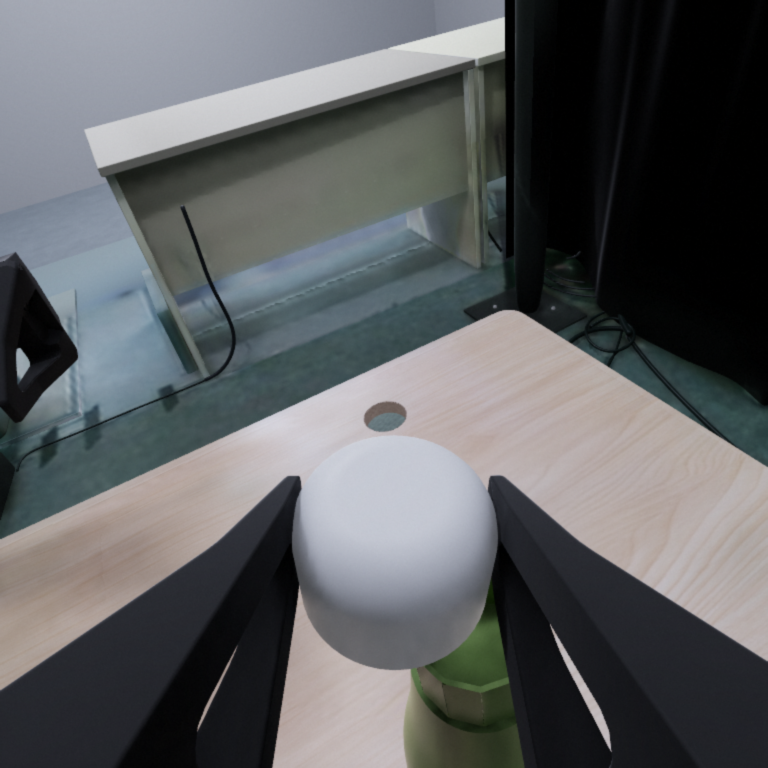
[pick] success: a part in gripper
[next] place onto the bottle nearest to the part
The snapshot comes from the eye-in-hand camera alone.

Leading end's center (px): (393, 573)
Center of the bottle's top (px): (471, 617)
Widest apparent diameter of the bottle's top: 141 px
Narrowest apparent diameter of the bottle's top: 131 px
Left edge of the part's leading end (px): (300, 581)
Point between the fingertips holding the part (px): (394, 496)
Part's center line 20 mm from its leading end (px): (395, 521)
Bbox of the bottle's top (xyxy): [403, 555, 542, 691]
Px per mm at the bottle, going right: 3.7
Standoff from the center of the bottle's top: 30.9 mm
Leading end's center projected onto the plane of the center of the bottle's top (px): (409, 632)
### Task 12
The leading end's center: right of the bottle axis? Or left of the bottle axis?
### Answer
Left
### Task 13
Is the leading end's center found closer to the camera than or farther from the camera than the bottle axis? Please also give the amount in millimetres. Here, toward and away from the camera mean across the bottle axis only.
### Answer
1.4 mm closer
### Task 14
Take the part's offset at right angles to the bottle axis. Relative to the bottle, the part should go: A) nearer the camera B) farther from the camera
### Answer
B
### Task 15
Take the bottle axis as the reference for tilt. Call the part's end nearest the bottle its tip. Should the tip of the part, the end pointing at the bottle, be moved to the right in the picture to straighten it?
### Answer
Yes
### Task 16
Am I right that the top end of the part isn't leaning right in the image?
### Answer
No
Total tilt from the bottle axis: 9 degrees
